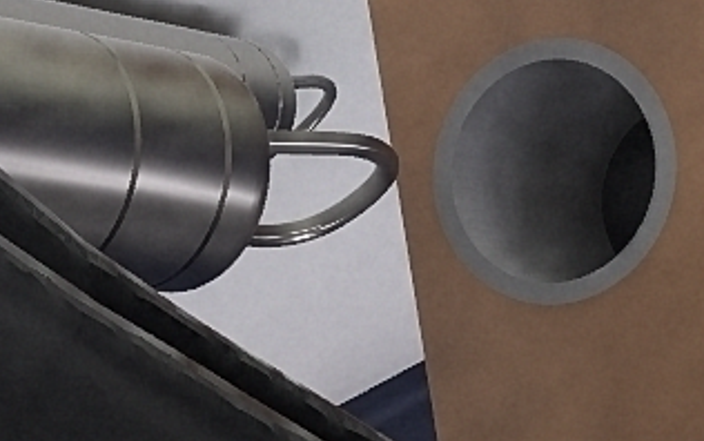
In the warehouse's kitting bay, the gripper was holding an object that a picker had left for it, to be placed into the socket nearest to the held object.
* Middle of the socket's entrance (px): (551, 170)
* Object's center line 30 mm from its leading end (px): (33, 150)
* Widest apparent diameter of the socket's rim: 225 px
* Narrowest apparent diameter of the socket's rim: 202 px
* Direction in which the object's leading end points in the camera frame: [0.72, 0.09, 0.69]
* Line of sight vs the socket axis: 26 degrees
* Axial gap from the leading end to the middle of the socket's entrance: 23 mm
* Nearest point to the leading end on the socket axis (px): (398, 141)
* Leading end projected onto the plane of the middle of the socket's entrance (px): (524, 224)
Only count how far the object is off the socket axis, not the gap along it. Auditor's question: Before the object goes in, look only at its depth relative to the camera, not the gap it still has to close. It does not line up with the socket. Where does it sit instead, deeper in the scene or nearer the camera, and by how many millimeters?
Deeper in the scene, 1 mm
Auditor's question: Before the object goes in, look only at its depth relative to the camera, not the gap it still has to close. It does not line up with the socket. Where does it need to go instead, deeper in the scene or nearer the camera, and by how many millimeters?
Nearer the camera, 1 mm
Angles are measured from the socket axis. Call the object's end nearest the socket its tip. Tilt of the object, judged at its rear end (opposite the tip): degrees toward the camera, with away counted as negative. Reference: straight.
-13°
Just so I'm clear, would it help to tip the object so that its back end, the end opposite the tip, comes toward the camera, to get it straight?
Yes
